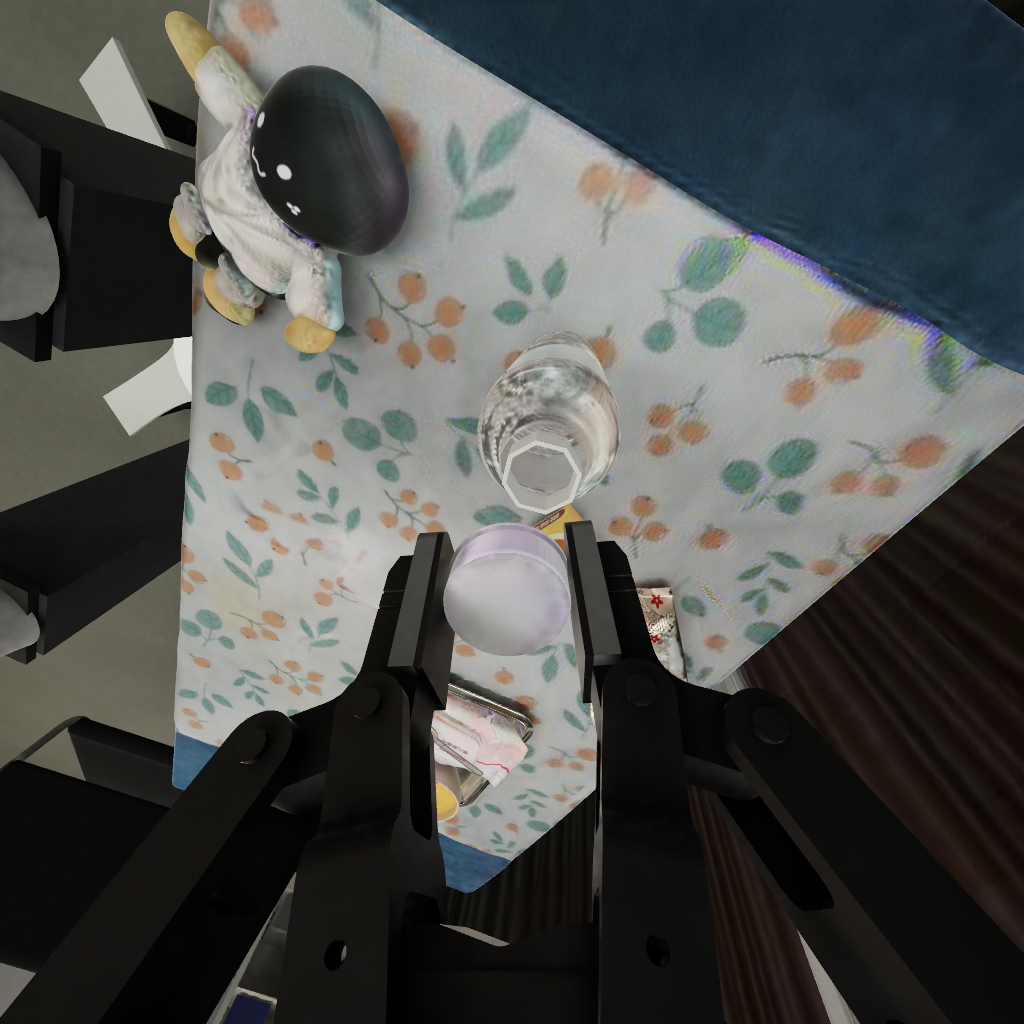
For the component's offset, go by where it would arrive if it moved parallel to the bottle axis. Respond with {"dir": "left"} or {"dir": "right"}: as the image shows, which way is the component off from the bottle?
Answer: {"dir": "left"}
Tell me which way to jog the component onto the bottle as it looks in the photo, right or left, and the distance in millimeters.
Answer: Right, 3.7 millimeters
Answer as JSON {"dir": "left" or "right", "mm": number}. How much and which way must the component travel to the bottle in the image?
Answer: {"dir": "right", "mm": 3.7}
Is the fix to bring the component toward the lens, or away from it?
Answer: Toward the lens, 13.4 mm.
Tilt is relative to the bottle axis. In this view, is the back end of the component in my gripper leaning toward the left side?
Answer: No
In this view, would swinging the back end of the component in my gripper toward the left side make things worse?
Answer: No
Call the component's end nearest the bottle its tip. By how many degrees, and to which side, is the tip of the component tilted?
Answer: 5° to the left
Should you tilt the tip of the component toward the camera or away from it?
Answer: toward
